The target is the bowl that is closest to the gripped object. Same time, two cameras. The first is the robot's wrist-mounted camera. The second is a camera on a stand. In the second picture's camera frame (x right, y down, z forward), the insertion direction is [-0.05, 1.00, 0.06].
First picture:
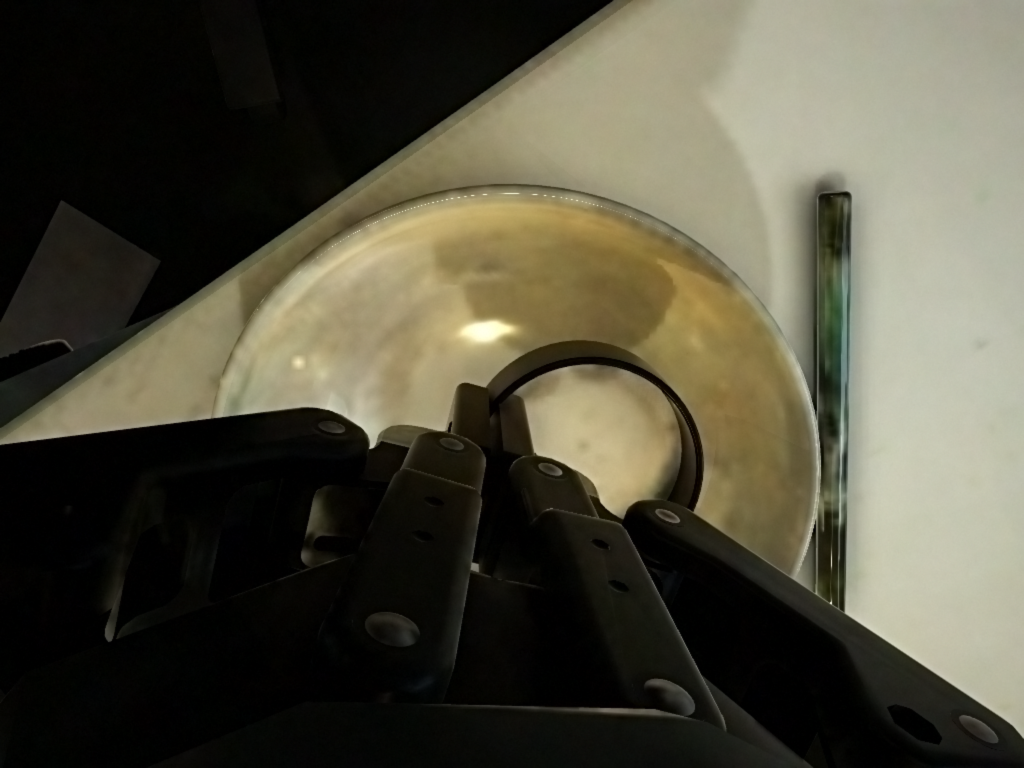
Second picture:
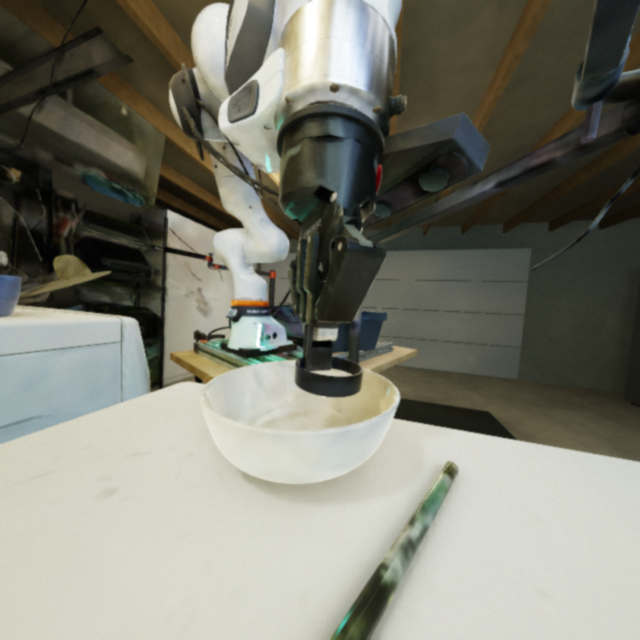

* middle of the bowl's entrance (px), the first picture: (509, 498)
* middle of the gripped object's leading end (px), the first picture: (575, 449)
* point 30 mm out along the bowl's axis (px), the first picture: (512, 567)
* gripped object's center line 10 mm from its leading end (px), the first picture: (582, 466)
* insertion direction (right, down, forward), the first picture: [-0.02, -0.30, 0.95]
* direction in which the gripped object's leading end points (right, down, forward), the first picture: [-0.09, -0.29, 0.95]
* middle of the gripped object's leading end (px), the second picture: (327, 382)
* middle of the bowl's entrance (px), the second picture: (302, 382)
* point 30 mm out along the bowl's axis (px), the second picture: (304, 344)
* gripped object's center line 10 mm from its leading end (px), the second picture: (329, 370)
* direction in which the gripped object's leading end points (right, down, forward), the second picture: [-0.10, 0.99, 0.10]
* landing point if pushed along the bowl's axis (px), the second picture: (327, 385)
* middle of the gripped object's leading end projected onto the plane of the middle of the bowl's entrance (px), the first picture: (574, 446)

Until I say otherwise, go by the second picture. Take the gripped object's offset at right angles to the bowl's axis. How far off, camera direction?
3.2 mm too close to the camera.

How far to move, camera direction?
3.2 mm away from the camera.

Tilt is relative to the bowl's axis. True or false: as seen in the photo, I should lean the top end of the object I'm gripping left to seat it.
True

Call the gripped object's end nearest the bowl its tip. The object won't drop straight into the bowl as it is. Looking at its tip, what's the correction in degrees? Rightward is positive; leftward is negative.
+3°

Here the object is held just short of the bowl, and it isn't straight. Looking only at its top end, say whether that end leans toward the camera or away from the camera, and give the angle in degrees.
Toward the camera, 2°

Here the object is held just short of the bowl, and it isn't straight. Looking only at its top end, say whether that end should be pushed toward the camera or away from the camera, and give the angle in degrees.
Away from the camera, 2°

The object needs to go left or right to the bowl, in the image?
Left

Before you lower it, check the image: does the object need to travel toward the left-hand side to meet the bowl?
Yes
